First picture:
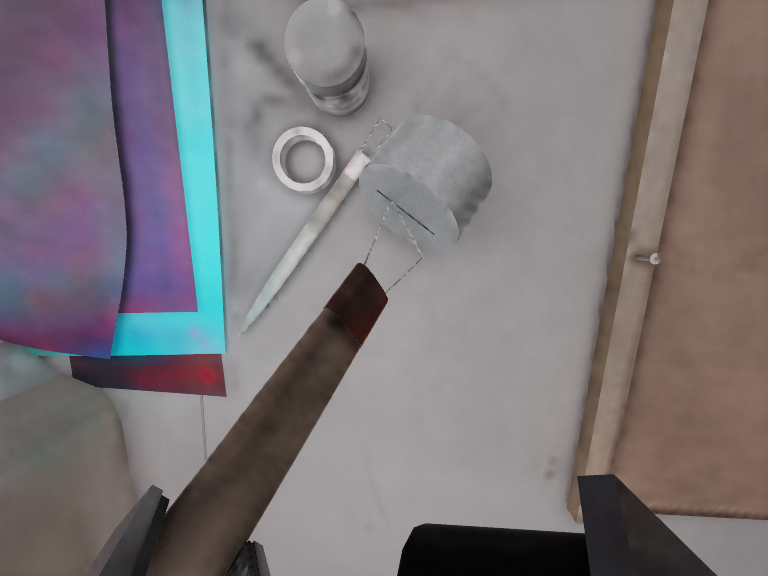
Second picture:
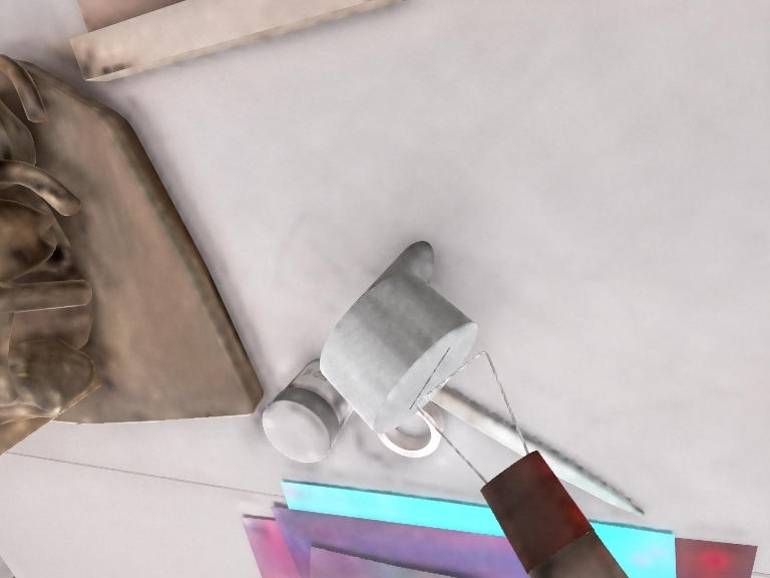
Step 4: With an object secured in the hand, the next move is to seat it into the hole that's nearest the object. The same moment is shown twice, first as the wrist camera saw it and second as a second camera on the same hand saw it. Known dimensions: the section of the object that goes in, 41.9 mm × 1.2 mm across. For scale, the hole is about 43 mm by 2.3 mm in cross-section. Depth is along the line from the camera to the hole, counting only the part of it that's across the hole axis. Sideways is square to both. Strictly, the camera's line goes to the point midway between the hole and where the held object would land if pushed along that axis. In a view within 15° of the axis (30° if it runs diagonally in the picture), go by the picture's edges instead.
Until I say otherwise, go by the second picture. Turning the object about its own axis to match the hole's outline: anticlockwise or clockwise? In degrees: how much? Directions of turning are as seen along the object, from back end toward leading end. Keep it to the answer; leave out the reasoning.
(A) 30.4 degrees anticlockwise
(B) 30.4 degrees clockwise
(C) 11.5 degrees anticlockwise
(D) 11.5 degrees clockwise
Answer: A
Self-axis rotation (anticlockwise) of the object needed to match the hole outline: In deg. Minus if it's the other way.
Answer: 30.4
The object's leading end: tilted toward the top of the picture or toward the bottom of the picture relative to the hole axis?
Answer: up
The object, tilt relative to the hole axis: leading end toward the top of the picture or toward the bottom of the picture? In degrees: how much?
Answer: up, 13.1 degrees
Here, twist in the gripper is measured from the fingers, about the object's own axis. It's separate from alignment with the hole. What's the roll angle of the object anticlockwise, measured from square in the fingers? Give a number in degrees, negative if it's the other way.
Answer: -18.6
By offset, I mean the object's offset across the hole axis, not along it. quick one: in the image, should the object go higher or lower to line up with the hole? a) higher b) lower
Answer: b
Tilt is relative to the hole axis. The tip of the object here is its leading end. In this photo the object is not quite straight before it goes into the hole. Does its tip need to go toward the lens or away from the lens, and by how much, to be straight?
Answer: Toward the lens, 18.8°
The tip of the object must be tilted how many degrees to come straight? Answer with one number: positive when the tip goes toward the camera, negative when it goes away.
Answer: +18.8°
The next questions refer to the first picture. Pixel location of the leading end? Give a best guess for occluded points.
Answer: [408, 229]
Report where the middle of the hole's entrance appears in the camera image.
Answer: [406, 212]
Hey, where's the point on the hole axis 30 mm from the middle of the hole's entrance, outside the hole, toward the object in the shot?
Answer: [377, 251]
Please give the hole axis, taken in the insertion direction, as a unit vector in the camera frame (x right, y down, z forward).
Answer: [0.56, -0.79, 0.24]
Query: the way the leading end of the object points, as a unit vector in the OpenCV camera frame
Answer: [0.43, -0.68, 0.60]
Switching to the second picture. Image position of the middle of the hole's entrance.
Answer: [428, 380]
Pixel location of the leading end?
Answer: [448, 376]
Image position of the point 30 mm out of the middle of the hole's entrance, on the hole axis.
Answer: [477, 427]
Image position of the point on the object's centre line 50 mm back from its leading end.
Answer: [511, 475]
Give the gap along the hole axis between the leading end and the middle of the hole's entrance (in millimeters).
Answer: 6 mm
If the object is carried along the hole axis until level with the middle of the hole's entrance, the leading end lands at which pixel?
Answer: [439, 367]
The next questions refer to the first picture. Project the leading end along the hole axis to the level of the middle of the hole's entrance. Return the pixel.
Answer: [414, 221]
